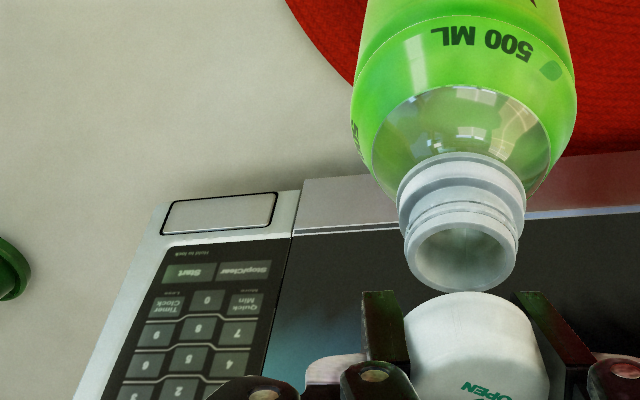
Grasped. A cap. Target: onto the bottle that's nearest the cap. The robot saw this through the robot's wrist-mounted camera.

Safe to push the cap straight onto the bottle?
No. Tilt the cap's tail end 9 degrees left and 7 degrees away from the camera, pivoting on its leading end. Move the cap 2.0 mm away from the camera. Then push it straight on.
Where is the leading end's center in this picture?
(460, 342)
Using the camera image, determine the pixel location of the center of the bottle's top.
(460, 260)
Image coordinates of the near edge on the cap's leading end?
(459, 288)
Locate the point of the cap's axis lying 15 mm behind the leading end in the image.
(473, 398)
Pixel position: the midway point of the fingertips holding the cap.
(449, 332)
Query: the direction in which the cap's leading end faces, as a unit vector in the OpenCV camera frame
[0.00, -0.57, 0.82]
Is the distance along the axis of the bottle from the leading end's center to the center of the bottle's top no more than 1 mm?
no
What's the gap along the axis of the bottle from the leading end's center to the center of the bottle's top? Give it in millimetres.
25.3 mm
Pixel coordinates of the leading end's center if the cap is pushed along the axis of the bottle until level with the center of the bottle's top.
(460, 254)
